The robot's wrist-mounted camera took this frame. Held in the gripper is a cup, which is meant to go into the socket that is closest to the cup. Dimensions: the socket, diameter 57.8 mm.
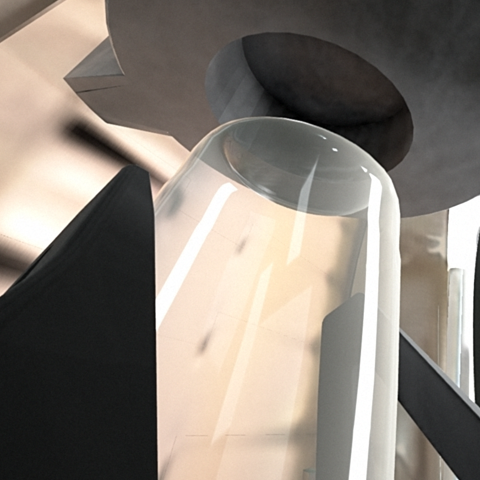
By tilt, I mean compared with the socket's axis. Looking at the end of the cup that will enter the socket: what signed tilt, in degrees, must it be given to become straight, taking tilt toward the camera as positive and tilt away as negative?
-2°

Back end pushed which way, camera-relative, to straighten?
Toward the camera.

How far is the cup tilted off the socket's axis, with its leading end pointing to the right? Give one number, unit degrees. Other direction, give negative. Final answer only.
-1

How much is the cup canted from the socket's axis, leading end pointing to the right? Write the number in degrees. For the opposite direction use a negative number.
-1

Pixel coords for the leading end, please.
(301, 173)

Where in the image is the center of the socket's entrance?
(305, 123)

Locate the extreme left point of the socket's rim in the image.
(204, 86)

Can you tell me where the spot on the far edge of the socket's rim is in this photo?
(288, 172)

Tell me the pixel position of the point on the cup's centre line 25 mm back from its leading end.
(266, 274)

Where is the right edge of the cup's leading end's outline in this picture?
(387, 203)

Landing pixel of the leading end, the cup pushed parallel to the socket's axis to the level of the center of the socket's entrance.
(317, 128)

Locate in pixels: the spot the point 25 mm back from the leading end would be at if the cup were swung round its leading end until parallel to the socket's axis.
(265, 273)
